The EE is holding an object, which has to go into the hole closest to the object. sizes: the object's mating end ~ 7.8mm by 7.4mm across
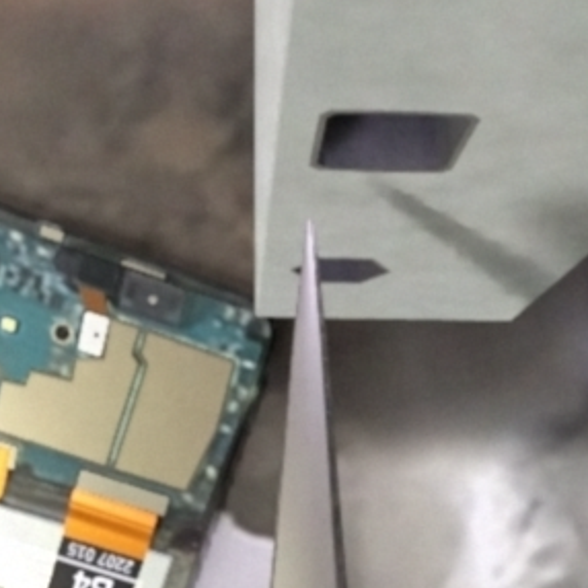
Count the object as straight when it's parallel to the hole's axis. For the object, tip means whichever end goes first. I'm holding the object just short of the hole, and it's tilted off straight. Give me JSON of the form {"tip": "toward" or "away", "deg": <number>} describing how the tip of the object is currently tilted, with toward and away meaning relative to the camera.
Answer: {"tip": "toward", "deg": 13}
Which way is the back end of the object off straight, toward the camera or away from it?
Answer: Away from the camera, by 13°.
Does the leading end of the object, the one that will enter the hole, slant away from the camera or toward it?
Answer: toward
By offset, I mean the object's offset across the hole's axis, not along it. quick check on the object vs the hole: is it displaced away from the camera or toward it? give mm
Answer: away from the camera, 0.9 mm
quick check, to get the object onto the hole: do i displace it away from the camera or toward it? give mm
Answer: toward the camera, 0.9 mm
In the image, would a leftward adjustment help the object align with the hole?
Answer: No
